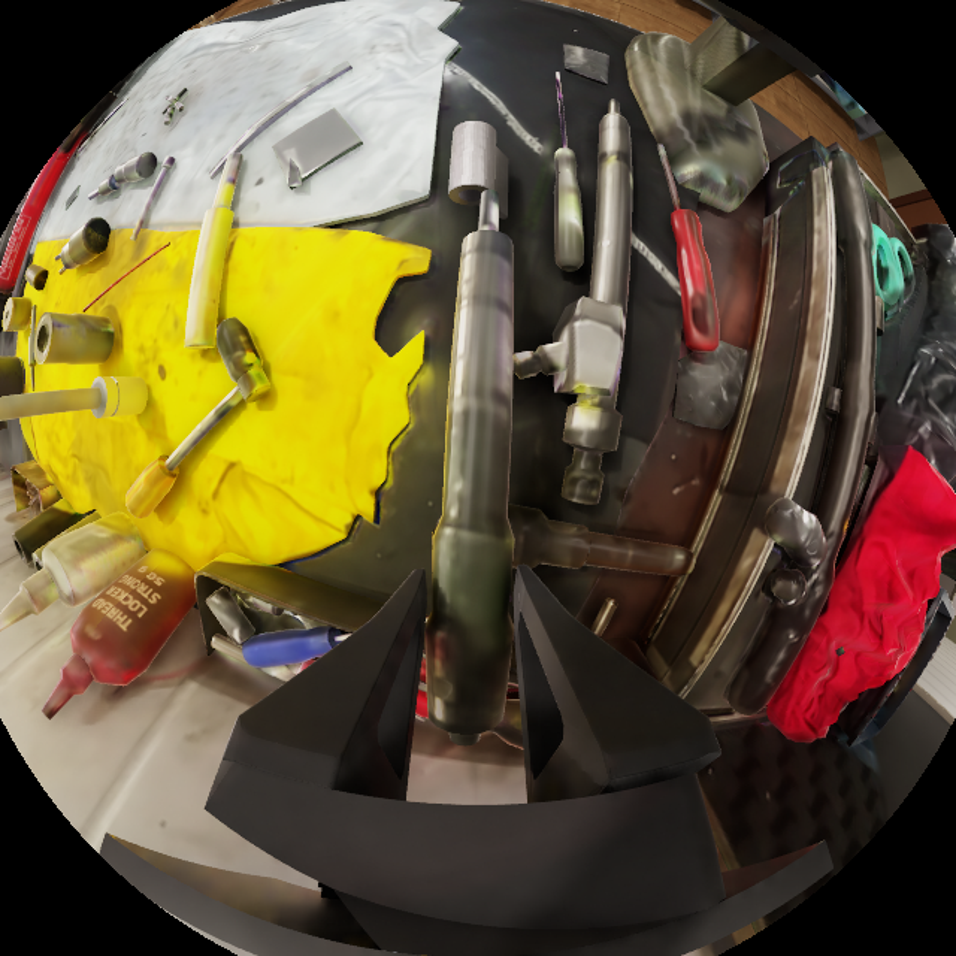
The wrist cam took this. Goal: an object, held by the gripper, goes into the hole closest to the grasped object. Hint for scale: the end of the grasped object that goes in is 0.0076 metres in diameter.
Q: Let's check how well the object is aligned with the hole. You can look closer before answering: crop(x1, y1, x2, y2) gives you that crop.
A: crop(420, 140, 570, 290)
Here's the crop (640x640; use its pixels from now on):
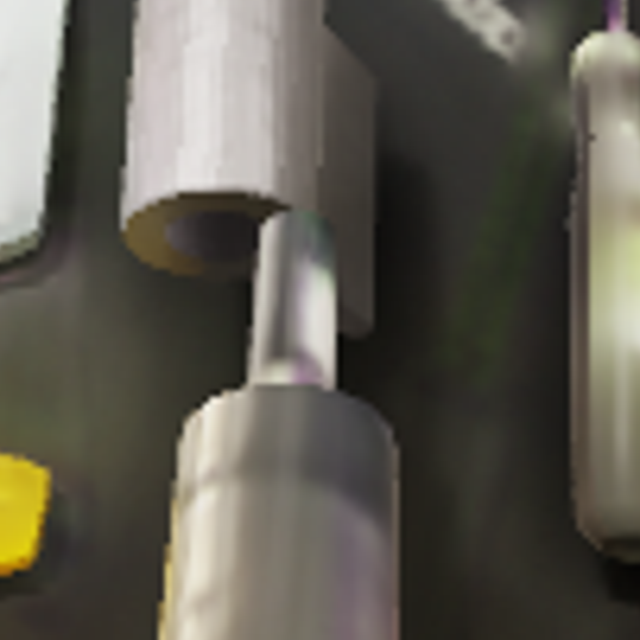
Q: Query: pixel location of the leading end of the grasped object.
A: (298, 231)
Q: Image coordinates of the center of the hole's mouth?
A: (219, 236)
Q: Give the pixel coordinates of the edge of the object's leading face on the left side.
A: (260, 229)
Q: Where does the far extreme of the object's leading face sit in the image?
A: (296, 255)
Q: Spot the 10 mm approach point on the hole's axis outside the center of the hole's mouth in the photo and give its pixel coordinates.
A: (215, 319)
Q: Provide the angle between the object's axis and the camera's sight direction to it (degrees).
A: 45°
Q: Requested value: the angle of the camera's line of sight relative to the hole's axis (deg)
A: 60°
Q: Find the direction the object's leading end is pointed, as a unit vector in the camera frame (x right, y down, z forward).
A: [0.04, -1.00, 0.02]
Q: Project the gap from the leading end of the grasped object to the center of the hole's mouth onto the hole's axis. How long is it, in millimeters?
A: 1.6 mm
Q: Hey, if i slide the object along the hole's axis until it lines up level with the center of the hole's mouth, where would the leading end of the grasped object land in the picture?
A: (298, 218)
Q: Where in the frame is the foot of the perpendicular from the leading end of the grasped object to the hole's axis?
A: (218, 249)
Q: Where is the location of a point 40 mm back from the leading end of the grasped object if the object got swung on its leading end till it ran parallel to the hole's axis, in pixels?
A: (286, 599)
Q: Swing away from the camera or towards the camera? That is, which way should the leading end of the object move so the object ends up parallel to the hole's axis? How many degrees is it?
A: Towards, 15°
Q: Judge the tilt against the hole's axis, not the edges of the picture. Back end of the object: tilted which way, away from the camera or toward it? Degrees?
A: Toward the camera, 15°
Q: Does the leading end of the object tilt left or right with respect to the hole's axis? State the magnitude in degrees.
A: Right, 1°
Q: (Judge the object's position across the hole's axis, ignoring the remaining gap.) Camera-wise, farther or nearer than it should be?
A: Nearer
